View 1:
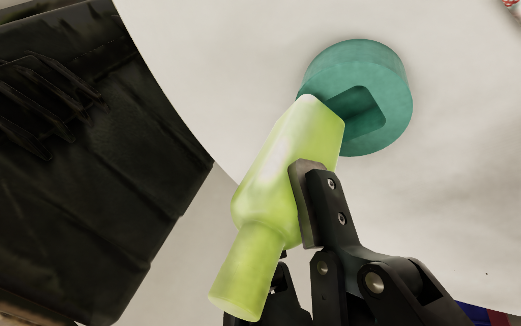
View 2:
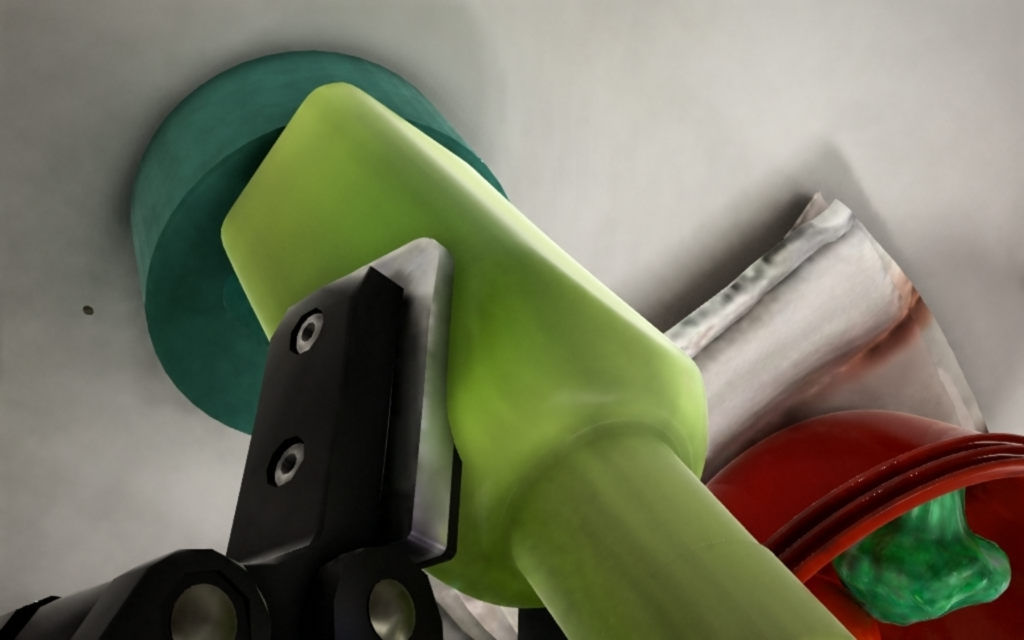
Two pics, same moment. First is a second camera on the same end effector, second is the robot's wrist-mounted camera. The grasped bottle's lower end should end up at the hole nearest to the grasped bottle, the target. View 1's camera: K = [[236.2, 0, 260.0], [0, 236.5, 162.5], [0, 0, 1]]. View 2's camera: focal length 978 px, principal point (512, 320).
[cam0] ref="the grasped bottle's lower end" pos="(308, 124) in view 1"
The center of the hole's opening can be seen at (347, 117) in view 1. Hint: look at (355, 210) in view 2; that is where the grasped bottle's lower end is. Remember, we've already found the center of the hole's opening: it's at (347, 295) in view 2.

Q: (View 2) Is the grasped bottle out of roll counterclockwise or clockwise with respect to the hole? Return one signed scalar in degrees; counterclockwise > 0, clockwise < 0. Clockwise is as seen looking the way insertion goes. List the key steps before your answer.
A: Across its leading end, its midline runs from (298, 292) to (414, 125)
Matched to the hole, that would run from (277, 277) to (433, 143)
So it's rolled about 16° counterclockwise
=> 16

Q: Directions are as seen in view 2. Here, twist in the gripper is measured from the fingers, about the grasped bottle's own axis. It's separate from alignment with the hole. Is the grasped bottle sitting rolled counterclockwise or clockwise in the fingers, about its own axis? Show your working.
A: Across its leading end, its midline runs from (298, 292) to (414, 125)
Square in the fingers, that would run from (292, 288) to (420, 130)
So it's rolled about 4° counterclockwise
=> counterclockwise

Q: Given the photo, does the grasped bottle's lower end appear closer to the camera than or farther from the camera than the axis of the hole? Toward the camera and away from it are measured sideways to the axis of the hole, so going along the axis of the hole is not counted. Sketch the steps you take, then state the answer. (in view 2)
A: View 2: leading end at (355, 210), hole at (347, 295)
View 1: leading end at (308, 124), hole at (347, 117)
Let g be the gap along the axis, d the offset away from view 2's camera, and s the offset to the right in view 2
s ≈ 8.9 mm
In view 2 it looks -13.1 mm out along the axis: 0.56 g + 0.83 d - 0.03 s = -13.1
In view 1 it looks 5.6 mm out along the axis: 0.57 g - 0.24 d - 0.79 s = 5.6
Solving: g = 12.2 mm, d = -23.7 mm
=> closer

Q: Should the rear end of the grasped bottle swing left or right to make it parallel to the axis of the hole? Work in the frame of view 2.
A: left

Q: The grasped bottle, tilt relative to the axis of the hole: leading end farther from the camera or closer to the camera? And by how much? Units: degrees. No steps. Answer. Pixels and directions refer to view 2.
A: farther, 2 degrees

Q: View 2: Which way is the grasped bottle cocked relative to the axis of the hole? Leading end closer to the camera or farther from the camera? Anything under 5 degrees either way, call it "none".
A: none
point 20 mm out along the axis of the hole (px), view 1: (346, 135)
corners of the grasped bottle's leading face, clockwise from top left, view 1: (306, 88), (349, 124), (310, 154), (272, 124)
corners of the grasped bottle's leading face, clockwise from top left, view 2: (324, 64), (492, 179), (381, 333), (203, 244)
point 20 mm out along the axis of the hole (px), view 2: (373, 349)
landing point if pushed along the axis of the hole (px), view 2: (339, 182)
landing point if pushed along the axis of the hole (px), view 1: (311, 115)

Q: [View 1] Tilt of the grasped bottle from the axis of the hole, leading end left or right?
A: right

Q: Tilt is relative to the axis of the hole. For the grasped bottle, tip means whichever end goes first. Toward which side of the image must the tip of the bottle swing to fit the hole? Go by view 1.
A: Left
